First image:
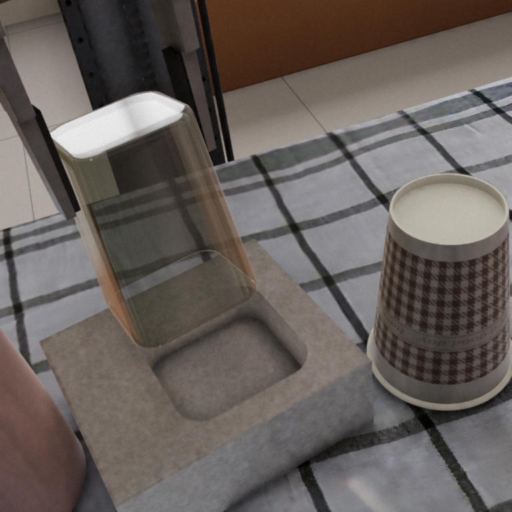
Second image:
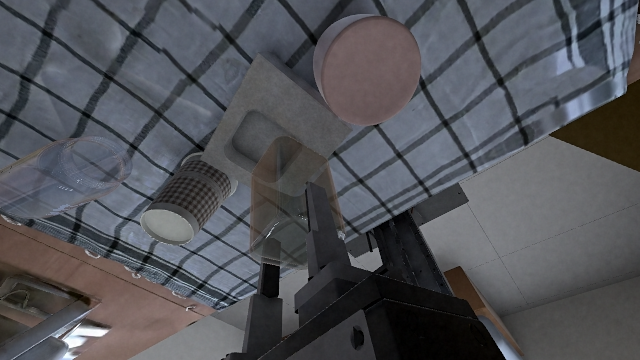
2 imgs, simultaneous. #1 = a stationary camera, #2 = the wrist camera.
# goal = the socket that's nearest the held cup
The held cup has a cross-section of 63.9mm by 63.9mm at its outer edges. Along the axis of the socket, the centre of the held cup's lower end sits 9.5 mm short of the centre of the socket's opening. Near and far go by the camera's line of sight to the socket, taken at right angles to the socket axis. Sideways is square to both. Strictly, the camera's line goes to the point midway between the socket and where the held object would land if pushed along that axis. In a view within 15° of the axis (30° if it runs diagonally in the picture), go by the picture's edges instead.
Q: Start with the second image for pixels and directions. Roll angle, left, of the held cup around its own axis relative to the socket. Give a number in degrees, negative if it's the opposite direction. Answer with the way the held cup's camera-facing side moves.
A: +1.0
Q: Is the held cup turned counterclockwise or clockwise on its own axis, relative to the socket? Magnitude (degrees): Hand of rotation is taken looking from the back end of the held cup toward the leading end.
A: counterclockwise, 1.0°
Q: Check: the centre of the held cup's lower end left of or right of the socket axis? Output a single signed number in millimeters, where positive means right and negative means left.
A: +33.1
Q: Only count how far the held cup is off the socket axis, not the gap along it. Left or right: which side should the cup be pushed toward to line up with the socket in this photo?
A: left
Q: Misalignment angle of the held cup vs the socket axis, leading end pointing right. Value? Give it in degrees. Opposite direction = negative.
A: -12.1
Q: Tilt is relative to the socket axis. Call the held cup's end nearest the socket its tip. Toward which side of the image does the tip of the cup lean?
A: Left
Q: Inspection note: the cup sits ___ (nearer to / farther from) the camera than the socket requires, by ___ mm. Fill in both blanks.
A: Farther from, 4.9 mm
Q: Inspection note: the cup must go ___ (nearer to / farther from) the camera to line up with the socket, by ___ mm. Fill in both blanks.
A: Nearer to, 4.9 mm
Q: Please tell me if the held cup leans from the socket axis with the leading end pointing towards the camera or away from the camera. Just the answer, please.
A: towards
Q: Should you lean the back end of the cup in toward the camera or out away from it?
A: toward
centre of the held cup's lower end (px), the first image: [180, 295]
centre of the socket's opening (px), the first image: [221, 347]
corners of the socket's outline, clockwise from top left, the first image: [131, 336], [247, 278], [319, 359], [189, 431]
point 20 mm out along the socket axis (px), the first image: [214, 318]
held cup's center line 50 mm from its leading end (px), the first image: [146, 206]
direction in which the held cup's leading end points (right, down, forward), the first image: [0.25, 0.83, 0.51]
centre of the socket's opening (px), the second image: [262, 149]
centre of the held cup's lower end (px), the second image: [290, 169]
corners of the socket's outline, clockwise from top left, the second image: [249, 103], [307, 144], [273, 186], [219, 154]
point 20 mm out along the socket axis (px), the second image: [257, 158]
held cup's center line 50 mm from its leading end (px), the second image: [294, 204]
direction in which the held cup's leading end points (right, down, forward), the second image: [-0.17, -0.62, 0.76]
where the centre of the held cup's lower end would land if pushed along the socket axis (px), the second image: [291, 165]
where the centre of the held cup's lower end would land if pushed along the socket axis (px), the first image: [184, 308]
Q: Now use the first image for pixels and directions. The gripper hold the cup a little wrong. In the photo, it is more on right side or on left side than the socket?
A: Left side
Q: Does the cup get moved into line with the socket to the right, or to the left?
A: right
